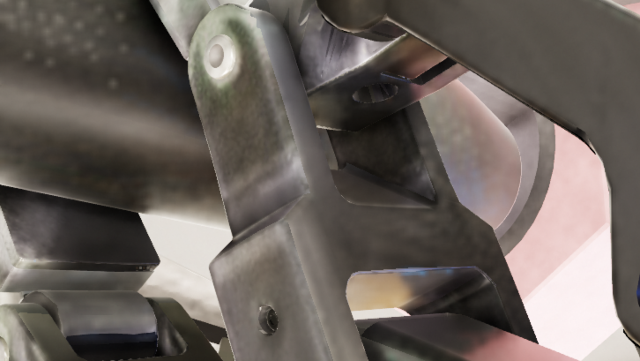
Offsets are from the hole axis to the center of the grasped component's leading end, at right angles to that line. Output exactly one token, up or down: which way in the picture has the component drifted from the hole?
down
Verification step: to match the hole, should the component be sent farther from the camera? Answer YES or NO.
YES
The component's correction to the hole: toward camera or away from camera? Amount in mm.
Away from camera, 9.7 mm.
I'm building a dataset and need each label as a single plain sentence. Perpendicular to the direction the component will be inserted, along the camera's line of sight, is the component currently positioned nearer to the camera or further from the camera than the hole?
It is positioned nearer to the camera.
